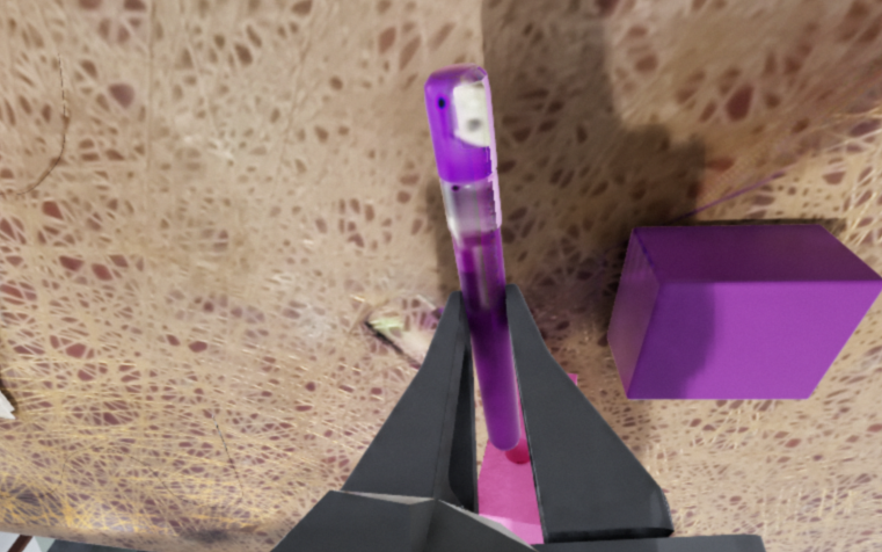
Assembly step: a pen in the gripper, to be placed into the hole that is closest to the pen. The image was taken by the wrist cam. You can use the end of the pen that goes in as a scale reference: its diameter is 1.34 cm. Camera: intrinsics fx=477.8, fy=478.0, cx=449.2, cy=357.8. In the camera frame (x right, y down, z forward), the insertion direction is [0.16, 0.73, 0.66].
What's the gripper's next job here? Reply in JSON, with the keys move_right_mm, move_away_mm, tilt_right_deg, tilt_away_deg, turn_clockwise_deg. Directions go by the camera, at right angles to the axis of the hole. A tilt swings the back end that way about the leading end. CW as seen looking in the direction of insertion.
{"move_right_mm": 5.9, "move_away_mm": 16.6, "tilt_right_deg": 0, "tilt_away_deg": 3, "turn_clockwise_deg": 0}
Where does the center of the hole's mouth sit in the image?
(520, 451)
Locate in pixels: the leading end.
(505, 439)
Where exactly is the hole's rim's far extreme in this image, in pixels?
(518, 438)
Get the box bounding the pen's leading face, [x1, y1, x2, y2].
[490, 427, 519, 451]
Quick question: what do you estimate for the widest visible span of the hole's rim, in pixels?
31 px
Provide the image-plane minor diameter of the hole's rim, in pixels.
25 px
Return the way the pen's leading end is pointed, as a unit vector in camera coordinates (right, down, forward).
[0.16, 0.70, 0.70]
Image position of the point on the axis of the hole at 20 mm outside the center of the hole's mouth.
(517, 423)
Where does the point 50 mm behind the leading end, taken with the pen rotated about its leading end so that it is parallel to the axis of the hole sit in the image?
(492, 346)
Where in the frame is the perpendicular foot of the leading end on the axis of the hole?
(515, 407)
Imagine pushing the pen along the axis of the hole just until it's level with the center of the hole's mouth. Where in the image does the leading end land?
(510, 482)
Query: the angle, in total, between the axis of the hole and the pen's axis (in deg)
3°
